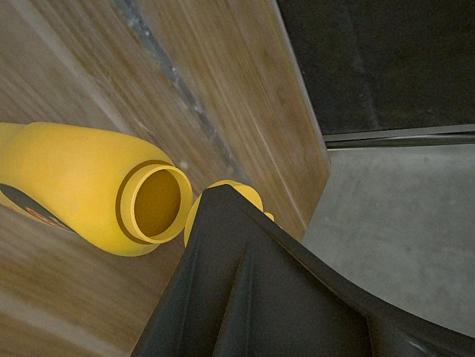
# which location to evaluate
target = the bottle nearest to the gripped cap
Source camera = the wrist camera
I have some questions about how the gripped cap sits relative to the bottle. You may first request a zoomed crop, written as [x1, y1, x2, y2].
[90, 120, 310, 340]
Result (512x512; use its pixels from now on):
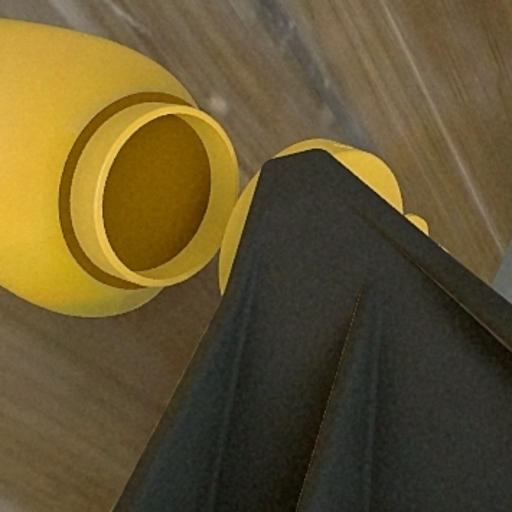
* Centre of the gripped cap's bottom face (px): (300, 238)
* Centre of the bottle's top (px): (174, 196)
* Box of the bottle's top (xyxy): [94, 104, 240, 286]
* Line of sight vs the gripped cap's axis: 50.1°
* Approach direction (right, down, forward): [-0.79, -0.10, 0.61]
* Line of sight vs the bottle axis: 40.8°
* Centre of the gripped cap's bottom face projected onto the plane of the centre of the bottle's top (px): (228, 221)
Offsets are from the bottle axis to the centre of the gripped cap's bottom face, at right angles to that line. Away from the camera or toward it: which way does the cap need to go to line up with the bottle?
toward
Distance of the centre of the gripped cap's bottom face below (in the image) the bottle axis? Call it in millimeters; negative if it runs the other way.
2.5
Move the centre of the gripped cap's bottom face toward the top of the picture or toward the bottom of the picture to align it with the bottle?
Up
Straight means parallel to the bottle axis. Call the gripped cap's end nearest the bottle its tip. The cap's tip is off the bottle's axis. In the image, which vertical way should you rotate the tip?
Down
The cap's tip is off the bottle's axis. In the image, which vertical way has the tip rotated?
Up
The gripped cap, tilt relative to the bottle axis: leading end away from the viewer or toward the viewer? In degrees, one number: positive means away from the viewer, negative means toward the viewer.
1.2
